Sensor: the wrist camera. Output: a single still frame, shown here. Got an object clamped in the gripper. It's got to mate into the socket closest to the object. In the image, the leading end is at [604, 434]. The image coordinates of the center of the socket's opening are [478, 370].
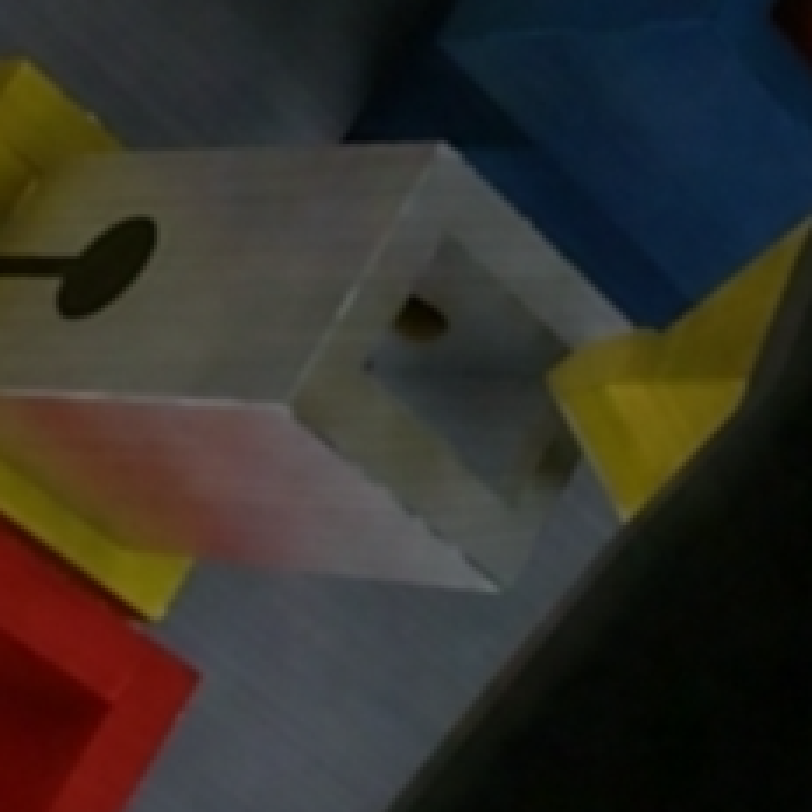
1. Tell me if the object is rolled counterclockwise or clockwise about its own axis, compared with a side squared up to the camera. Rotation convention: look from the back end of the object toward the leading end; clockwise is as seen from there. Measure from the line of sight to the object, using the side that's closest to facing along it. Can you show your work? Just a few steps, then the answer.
Across its leading end, its midline runs from [563, 358] to [644, 507]
Square to the camera, that would run from [608, 344] to [601, 523]
So it's rolled about 36° counterclockwise
Final answer: Counterclockwise

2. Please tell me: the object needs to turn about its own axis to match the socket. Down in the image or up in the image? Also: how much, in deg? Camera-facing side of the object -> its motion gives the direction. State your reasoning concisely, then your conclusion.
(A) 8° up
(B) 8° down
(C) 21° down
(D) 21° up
Across its leading end, its midline runs from [563, 358] to [644, 507]
Matched to the socket, that would run from [543, 382] to [664, 483]
So it's rolled about 21° up in the image
Final answer: C

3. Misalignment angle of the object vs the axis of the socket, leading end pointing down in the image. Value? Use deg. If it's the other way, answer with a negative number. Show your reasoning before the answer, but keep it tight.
Leading end at [604, 434]
10 mm back along its center line: [697, 437]
If it were straight, that would be at [710, 440]
The difference has a component of 2.6 px up in the image
At about 15.48 px/mm, that's 2.6 / 15.48 = 0.2 mm
Its back end leans asin(0.2 / 10) = 1° that way, so its leading end points down in the image
Final answer: 1

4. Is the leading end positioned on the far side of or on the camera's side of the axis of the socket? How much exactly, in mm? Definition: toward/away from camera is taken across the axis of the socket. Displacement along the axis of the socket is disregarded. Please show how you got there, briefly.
Leading end at [604, 434], socket at [478, 370]
Gap along the axis ≈ 3.3 mm
Pushed straight in, it lands at [571, 432]
Its miss has a component of 96.4 px away from the camera
Scale that way ≈ 11.68 px/mm
Offset = 96.4 / 11.68 = 8.3 mm
Final answer: 8.3 mm to the far side

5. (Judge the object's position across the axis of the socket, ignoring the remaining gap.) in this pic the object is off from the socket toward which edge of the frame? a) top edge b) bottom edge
b

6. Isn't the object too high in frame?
No

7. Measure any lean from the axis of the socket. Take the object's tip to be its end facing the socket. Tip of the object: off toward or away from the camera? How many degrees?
Away, 7°

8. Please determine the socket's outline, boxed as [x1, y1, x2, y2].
[365, 239, 582, 498]

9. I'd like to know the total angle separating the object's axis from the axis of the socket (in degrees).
7
